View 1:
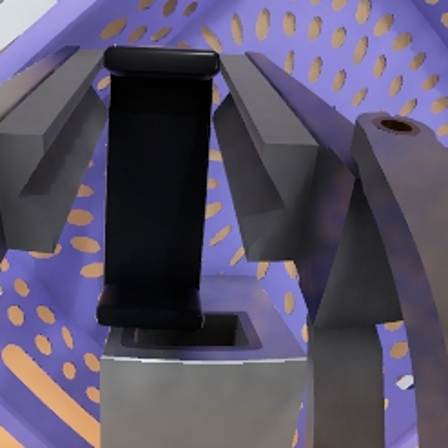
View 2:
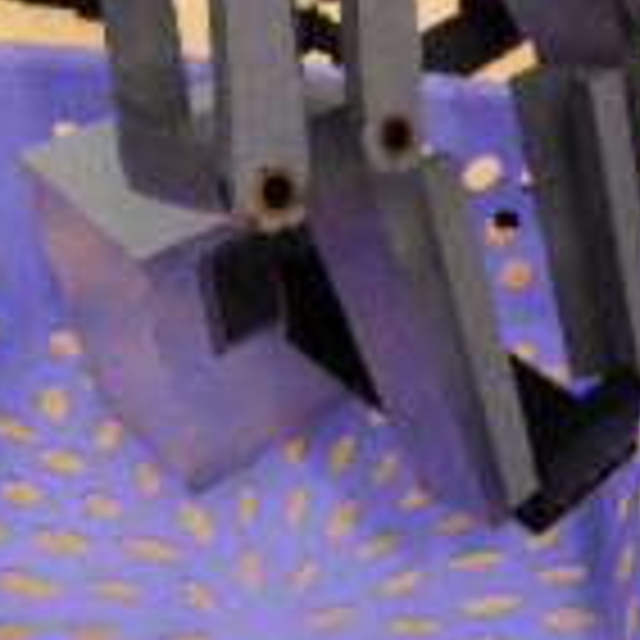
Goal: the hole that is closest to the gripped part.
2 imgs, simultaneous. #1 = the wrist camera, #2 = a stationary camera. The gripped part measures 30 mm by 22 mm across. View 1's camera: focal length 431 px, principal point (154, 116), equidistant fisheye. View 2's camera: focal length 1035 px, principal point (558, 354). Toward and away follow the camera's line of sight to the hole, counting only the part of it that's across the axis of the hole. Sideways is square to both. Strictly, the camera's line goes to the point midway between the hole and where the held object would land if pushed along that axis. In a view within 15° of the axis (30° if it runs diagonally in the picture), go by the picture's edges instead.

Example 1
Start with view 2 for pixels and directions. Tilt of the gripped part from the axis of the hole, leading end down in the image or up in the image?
Down

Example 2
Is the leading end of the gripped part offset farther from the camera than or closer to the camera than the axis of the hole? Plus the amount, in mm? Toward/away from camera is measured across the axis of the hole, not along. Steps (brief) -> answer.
View 2: leading end at (333, 273), hole at (282, 271)
View 1: leading end at (150, 313), hole at (190, 328)
Let g be the gap along the axis, d the offset away from view 2's camera, and s the offset downward in view 2
s ≈ -6.2 mm
In view 2 it looks 8.5 mm out along the axis: 0.77 g + 0.63 d + 0.01 s = 8.5
In view 1 it looks -12.1 mm across the axis (right is positive): -0.61 d + 0.79 s = -12.1
Solving: g = 1.5 mm, d = 11.8 mm
So: Farther, 11.8 mm

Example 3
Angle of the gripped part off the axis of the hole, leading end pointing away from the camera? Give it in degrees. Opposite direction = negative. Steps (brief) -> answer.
If it were straight, the gripped part would be seen about 53° from end-on
It's seen about 49° from end-on
Its tail end leans 53 - 49 = 4° closer to the camera, so its leading end points farther from the camera
So: 4
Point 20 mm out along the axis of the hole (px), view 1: (194, 262)
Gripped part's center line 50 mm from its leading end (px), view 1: (158, 146)
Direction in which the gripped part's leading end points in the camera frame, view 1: [-0.05, 1.00, 0.03]
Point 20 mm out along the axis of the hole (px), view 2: (344, 321)
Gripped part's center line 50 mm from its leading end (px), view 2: (495, 388)
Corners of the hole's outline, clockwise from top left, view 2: (211, 260), (338, 198), (343, 279), (226, 344)
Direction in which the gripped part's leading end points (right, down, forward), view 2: [-0.73, -0.48, 0.48]
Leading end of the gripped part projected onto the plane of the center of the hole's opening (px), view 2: (329, 270)
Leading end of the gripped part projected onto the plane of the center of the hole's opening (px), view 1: (149, 318)

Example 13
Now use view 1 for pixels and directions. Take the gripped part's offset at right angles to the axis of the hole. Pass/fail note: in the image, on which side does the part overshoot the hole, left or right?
Left

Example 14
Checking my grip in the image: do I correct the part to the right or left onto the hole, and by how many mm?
Right, 11.8 mm
